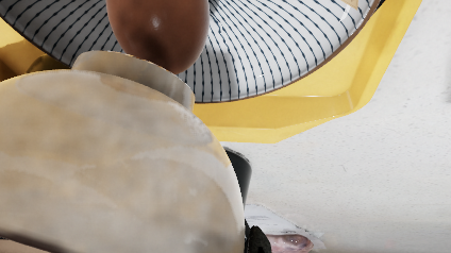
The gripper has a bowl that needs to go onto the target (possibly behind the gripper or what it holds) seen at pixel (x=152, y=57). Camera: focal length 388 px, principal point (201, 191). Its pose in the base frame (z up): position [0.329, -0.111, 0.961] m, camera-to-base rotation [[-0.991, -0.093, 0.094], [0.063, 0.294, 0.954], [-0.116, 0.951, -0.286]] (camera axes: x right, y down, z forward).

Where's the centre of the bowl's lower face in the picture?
(137, 80)
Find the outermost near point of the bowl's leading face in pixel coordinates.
(139, 55)
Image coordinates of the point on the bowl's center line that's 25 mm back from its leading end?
(120, 141)
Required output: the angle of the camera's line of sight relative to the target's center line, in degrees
56 degrees
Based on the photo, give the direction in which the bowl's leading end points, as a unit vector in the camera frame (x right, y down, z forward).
[0.24, -0.96, 0.11]
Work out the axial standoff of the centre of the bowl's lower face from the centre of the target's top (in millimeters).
15.1 mm
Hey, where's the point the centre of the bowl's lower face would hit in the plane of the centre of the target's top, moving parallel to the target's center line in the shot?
(143, 47)
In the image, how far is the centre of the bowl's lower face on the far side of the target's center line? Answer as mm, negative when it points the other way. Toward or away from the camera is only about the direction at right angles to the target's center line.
-5.4
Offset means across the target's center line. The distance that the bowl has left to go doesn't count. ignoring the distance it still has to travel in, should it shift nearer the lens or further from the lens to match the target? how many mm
further from the lens, 5.4 mm
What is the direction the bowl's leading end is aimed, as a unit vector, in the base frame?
[-0.14, -0.16, -0.98]
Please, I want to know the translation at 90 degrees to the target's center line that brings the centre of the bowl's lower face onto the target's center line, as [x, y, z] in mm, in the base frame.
[-2.4, 6.4, 0.0]
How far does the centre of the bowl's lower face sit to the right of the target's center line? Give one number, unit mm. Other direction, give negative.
-4.2
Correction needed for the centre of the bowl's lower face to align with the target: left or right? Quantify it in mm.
Right, 4.2 mm
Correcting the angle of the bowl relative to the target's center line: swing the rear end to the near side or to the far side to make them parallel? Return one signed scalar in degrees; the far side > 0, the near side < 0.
-11
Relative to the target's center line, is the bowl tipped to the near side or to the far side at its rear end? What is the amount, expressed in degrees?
Far side, 11 degrees
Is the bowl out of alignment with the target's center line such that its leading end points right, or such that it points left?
Right
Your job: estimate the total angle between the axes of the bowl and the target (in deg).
12 degrees
